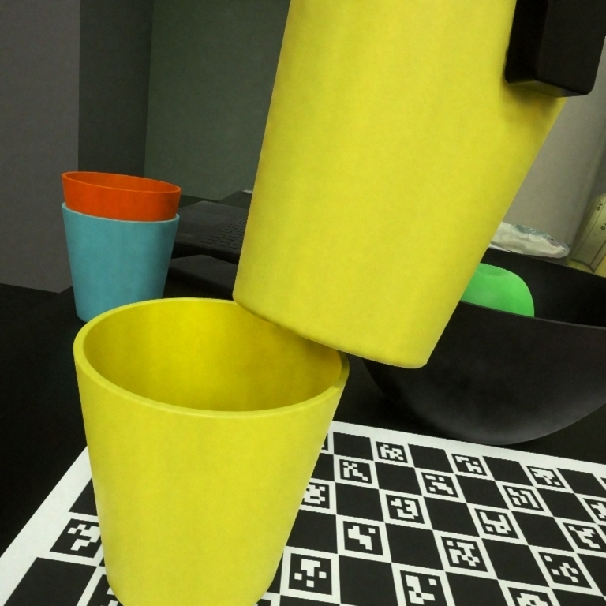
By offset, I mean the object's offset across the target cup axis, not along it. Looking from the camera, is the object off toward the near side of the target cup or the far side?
Near side
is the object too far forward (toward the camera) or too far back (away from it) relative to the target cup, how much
too far forward, 1.9 mm
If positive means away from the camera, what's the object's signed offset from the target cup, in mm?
-1.9 mm
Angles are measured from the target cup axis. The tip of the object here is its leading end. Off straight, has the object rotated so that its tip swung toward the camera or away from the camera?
Toward the camera
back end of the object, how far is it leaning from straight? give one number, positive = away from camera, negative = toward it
+13.6°
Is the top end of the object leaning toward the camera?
No
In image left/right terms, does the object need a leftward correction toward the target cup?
Yes
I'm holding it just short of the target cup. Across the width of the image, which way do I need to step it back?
To the left.
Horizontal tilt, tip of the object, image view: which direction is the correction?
Right
